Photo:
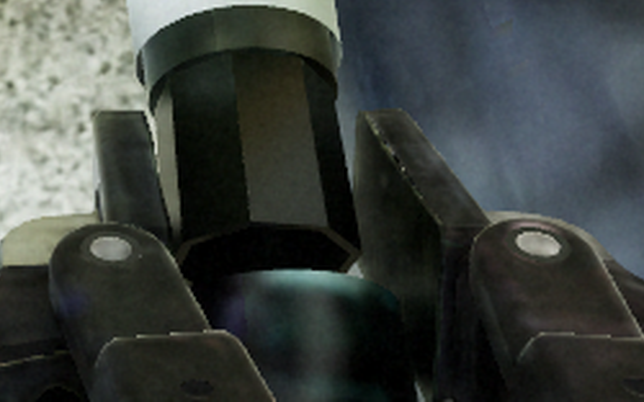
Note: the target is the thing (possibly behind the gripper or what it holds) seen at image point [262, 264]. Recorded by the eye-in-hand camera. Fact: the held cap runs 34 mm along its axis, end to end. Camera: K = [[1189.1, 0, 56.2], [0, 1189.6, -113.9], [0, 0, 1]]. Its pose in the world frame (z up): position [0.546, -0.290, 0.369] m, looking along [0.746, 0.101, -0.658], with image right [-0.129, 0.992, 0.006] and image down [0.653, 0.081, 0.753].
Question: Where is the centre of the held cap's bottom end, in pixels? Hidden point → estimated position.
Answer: (272,318)

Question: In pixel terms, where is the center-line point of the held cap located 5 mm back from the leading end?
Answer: (277,359)

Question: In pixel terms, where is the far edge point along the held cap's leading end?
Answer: (277,359)

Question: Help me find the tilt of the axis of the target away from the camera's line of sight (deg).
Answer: 67 degrees

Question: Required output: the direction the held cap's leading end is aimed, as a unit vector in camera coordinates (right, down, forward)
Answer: [0.00, -0.77, 0.64]

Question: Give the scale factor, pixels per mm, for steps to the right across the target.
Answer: 7.6

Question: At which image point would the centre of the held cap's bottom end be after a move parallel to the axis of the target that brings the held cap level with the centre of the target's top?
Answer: (263,245)

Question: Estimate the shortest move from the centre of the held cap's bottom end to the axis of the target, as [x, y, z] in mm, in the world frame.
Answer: [5.5, 1.3, 0.0]

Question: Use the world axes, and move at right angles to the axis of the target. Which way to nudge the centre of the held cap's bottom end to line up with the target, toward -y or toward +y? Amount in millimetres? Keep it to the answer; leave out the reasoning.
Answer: +y, 1.3 mm

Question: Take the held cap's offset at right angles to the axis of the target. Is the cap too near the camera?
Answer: Yes

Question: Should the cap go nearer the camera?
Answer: No

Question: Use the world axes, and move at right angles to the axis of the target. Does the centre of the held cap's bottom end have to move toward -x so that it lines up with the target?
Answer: no

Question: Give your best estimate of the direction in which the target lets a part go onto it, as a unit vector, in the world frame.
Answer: [0.00, 0.00, -1.00]

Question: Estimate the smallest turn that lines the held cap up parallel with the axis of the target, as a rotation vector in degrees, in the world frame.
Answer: [0, -1, 0]
